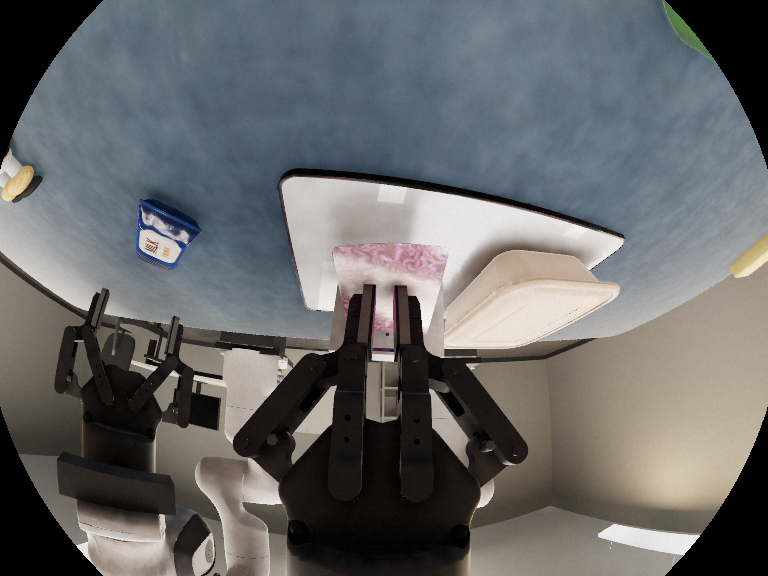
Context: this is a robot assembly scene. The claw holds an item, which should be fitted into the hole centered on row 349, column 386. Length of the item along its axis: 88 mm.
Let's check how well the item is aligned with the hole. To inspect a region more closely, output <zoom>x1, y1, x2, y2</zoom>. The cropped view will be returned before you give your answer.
<zoom>300, 200, 470, 370</zoom>
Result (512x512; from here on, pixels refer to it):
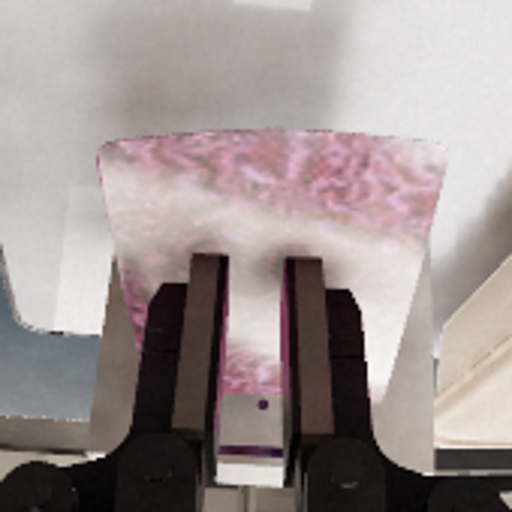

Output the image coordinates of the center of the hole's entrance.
(260, 451)

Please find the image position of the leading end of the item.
(263, 396)

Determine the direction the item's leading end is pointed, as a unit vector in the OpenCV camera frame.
[-0.01, 0.60, 0.80]

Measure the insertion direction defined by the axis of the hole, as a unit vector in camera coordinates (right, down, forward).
[0.00, 0.43, 0.90]

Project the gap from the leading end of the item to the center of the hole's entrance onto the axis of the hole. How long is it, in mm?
Can't tell exactly when looking along the axis: about 8 to 31 mm. A look from the side would help.

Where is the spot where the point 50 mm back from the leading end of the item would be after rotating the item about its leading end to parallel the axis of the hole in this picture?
(266, 320)

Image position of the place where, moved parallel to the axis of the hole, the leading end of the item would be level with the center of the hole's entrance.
(263, 419)

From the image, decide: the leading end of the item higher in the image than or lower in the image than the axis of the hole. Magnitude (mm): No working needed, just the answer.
Higher, 8.8 mm

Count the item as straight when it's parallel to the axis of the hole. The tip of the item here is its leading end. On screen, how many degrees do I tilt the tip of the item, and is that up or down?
11°, up

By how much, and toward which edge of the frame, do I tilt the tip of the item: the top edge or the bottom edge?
11° toward the top edge

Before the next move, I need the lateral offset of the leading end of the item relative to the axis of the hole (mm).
8.9 mm
